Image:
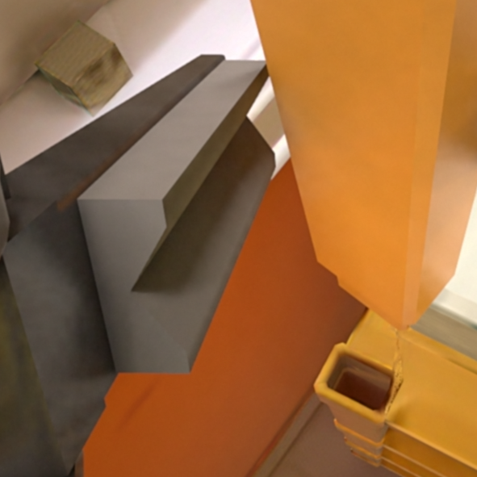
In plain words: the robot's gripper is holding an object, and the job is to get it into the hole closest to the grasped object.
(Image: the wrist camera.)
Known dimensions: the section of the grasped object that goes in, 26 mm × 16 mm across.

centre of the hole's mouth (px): (358, 382)
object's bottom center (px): (385, 287)
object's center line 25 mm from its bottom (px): (384, 254)
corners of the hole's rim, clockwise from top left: (341, 352), (393, 379), (376, 413), (324, 386)
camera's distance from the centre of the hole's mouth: 30.9 cm
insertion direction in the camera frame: [-0.01, 0.34, 0.94]
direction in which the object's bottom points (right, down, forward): [0.01, 0.39, 0.92]
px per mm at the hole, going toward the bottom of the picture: 2.2
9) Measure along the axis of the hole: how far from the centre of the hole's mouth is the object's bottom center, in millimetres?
Unclear when looking along the axis: about 106 to 138 mm. A side view would help.
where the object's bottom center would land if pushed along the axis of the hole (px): (380, 362)
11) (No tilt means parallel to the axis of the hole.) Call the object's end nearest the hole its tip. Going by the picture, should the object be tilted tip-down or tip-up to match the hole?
tip-up
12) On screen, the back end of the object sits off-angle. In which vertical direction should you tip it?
Down
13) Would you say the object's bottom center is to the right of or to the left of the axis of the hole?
right
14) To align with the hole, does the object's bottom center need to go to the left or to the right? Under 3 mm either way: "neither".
left
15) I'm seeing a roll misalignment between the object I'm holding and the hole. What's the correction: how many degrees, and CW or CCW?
12° CCW
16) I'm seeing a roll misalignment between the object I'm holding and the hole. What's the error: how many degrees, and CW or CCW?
12° CW
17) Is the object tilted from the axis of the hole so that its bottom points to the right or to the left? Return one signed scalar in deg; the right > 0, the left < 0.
1
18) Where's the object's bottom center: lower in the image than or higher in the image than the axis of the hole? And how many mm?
higher, 9.5 mm
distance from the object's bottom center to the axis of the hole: 13.9 mm
